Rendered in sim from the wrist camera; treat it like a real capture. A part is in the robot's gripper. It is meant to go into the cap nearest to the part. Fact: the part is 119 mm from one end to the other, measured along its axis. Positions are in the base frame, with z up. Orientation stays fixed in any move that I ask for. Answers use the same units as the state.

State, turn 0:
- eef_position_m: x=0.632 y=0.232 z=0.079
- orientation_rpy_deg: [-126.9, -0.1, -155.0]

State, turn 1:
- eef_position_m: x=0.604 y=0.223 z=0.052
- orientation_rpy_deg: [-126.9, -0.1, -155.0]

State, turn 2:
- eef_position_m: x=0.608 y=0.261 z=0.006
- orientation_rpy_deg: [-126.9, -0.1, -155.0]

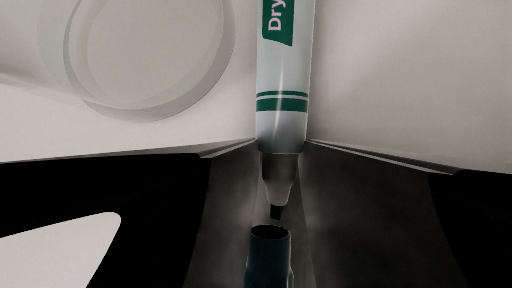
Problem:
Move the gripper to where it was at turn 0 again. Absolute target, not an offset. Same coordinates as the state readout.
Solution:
x=0.632 y=0.232 z=0.079
